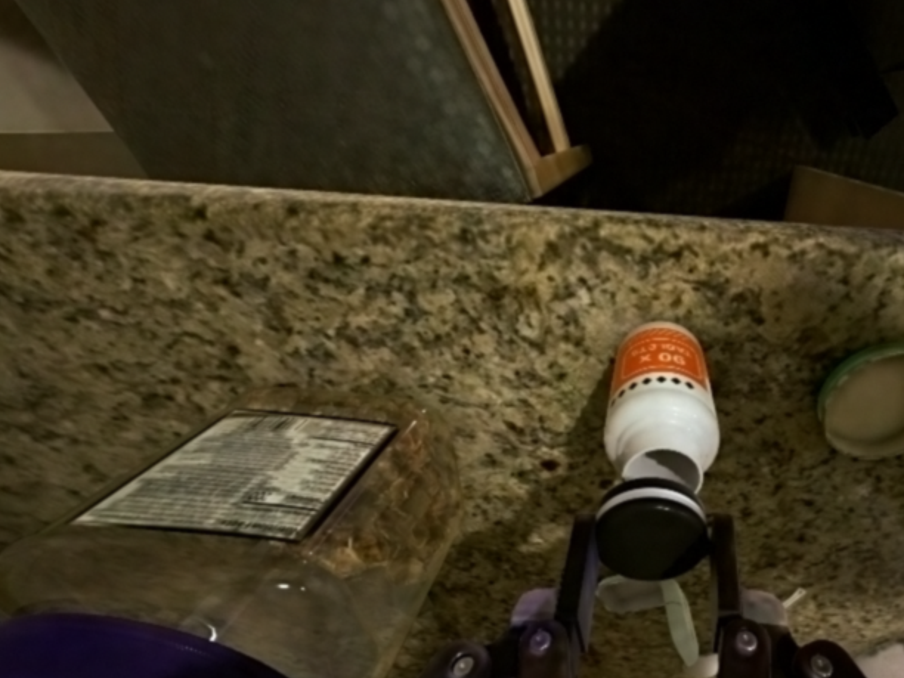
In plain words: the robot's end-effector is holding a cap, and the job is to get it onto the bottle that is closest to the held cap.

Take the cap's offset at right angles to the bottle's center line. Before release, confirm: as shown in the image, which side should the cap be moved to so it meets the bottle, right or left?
Right
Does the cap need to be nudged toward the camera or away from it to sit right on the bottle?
Toward it
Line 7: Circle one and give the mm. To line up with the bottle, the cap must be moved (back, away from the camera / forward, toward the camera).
Forward, toward the camera, 5.2 mm
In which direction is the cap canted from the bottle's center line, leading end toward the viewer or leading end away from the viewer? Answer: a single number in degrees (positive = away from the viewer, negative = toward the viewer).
-1
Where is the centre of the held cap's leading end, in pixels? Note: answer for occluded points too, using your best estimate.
[650, 517]
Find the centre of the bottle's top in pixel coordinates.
[662, 478]
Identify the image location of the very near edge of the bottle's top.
[662, 446]
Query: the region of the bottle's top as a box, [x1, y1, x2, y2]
[622, 446, 703, 507]
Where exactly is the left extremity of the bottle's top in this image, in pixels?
[621, 479]
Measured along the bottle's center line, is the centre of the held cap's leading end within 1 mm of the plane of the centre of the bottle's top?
no
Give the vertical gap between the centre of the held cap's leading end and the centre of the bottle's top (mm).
15.2 mm
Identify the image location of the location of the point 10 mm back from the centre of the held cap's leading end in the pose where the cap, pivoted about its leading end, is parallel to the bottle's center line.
[650, 538]
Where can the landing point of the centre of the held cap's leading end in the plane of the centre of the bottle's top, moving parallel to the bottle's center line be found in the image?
[650, 488]
